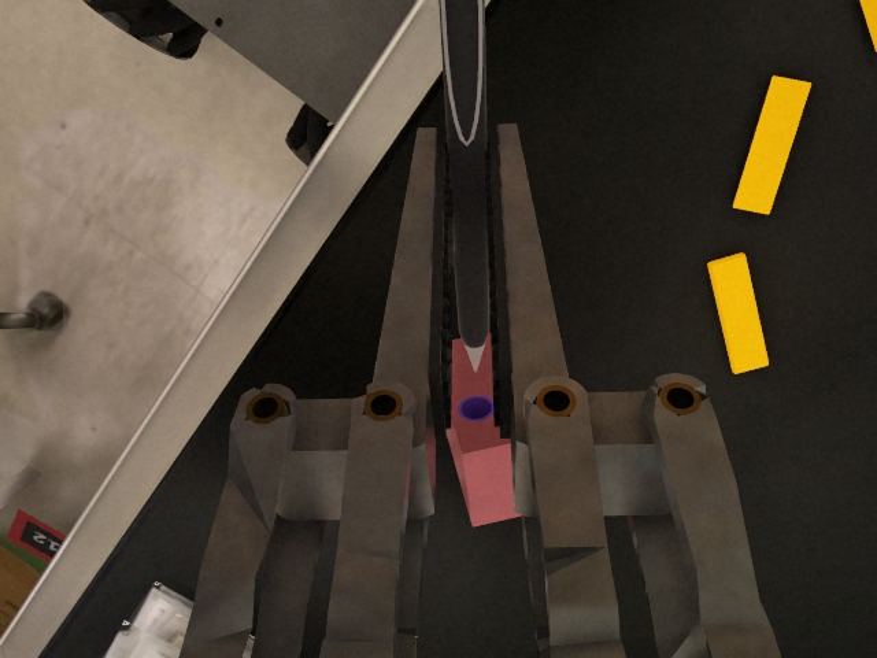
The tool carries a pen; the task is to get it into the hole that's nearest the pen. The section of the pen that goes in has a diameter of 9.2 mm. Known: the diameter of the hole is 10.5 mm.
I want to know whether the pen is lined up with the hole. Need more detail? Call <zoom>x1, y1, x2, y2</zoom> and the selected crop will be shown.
<zoom>420, 260, 620, 460</zoom>
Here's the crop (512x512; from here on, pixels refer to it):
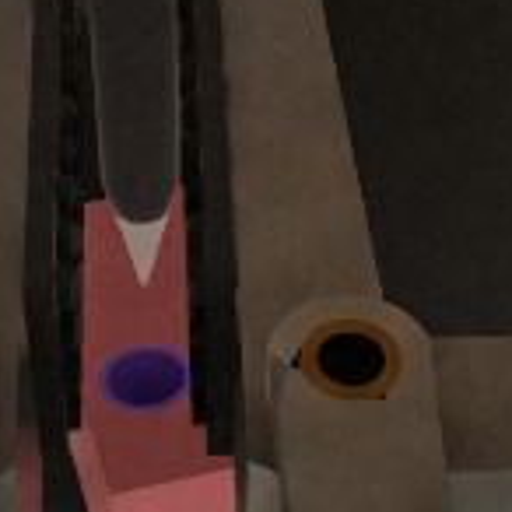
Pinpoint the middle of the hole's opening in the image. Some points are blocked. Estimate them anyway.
x=146, y=378
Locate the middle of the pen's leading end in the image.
x=144, y=283
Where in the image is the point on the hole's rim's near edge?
x=149, y=406
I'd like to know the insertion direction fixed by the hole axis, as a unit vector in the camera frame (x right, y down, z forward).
[0.12, 0.80, 0.59]
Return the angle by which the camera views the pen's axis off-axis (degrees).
39°
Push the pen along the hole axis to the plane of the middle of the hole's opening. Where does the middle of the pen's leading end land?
x=156, y=387
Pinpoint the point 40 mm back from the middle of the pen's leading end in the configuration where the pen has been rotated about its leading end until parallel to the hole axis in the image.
x=112, y=4
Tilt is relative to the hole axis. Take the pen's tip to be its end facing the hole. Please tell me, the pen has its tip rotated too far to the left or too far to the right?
Too far to the left.
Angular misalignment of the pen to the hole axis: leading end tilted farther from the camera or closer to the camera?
farther
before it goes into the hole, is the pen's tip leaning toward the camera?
no
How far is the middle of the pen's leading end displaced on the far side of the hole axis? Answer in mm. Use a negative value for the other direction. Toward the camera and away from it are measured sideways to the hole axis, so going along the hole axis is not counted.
-2
